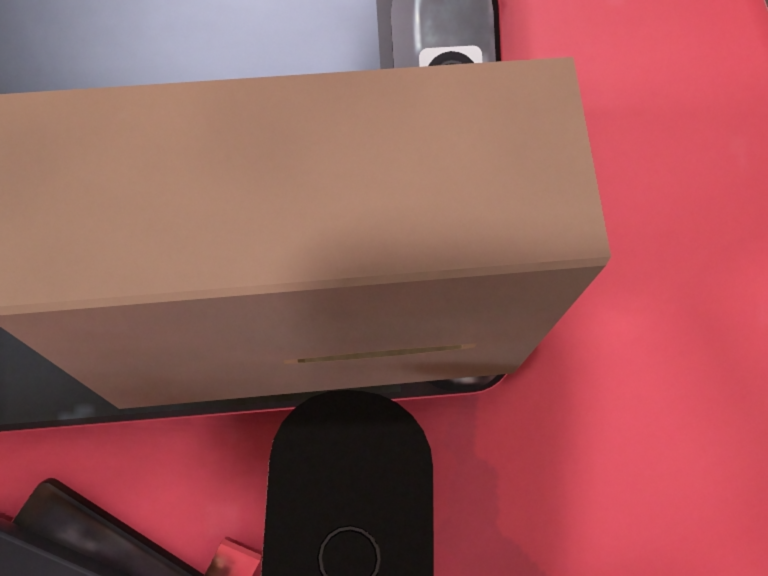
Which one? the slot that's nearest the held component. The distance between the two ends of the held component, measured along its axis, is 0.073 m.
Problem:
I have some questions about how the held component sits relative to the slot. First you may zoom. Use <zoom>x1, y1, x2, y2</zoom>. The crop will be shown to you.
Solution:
<zoom>120, 176, 520, 576</zoom>
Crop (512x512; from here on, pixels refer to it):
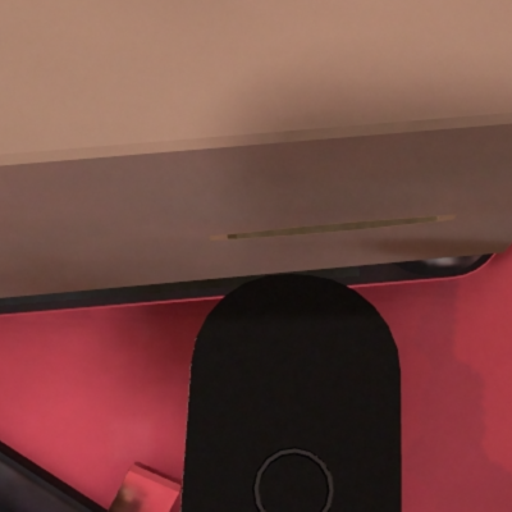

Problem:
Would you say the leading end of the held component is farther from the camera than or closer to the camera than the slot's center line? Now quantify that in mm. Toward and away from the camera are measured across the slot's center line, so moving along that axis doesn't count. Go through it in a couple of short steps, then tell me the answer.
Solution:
Leading end at (299, 276), slot at (333, 227)
Gap along the axis ≈ 4.4 mm
Pushed straight in, it lands at (295, 226)
Its miss has a component of 5.5 px closer to the camera
Scale that way ≈ 2.62 px/mm
Offset = 5.5 / 2.62 = 2.1 mm
Answer: 2.1 mm closer

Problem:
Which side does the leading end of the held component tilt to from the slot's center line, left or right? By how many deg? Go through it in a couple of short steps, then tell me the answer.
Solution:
Leading end at (299, 276)
10 mm back along its center line: (295, 393)
If it were straight, that would be at (310, 394)
The difference has a component of 14.0 px left
At about 12.09 px/mm, that's 14.0 / 12.09 = 1.2 mm
Its tail end leans asin(1.2 / 10) = 7° that way, so its leading end points right
Answer: 7° right

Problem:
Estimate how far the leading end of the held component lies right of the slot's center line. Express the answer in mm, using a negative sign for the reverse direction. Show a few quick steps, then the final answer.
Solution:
Leading end at (299, 276), slot at (333, 227)
Gap along the axis ≈ 4.4 mm
Pushed straight in, it lands at (295, 226)
Its miss has a component of 38.0 px left
Scale that way ≈ 11.35 px/mm
Offset = 38.0 / 11.35 = 3.3 mm
Answer: -3.3

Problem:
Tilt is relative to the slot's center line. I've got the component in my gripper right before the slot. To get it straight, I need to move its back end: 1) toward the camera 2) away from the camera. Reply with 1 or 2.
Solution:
2

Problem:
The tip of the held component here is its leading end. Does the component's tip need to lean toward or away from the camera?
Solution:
It needs to lean toward the camera.

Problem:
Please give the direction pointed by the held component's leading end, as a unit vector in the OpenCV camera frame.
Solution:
[0.02, -0.92, 0.40]

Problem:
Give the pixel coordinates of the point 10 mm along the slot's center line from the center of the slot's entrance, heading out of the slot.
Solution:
(344, 340)

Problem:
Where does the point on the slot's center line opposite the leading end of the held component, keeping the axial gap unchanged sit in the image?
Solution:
(338, 276)

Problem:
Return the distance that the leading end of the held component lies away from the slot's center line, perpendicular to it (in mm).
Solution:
4.0
